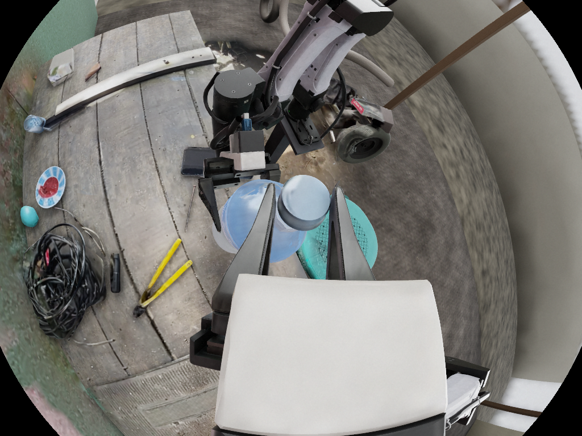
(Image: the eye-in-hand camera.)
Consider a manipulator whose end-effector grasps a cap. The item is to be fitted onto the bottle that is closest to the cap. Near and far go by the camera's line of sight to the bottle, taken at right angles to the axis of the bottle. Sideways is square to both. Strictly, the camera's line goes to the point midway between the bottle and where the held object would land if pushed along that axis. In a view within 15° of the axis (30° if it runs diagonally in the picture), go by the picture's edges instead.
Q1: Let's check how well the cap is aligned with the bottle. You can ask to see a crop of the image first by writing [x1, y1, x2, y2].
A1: [260, 160, 360, 260]
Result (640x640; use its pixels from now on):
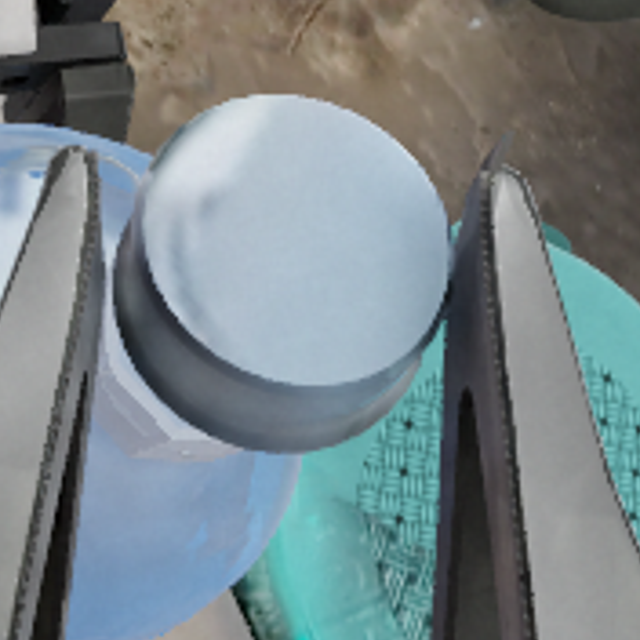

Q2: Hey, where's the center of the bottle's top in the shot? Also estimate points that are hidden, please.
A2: [221, 327]

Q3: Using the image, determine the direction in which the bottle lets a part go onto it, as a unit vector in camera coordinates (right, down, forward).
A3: [-0.35, 0.18, 0.92]

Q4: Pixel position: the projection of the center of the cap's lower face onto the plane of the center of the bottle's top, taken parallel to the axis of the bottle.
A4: [224, 327]

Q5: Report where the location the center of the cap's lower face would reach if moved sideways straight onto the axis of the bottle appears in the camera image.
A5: [267, 300]

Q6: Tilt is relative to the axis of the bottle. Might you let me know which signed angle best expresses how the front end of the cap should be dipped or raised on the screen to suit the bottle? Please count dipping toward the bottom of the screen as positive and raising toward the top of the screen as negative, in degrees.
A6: -9.8°

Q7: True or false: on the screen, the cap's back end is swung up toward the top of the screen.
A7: True

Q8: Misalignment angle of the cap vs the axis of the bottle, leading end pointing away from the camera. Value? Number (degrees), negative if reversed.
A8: 8.6

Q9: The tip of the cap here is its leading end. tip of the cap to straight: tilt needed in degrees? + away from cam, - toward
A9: -8.6°

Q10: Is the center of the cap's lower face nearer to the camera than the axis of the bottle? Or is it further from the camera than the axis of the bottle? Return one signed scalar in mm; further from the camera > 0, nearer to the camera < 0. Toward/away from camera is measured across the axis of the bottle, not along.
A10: 0.3

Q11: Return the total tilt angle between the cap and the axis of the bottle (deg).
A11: 13.0°
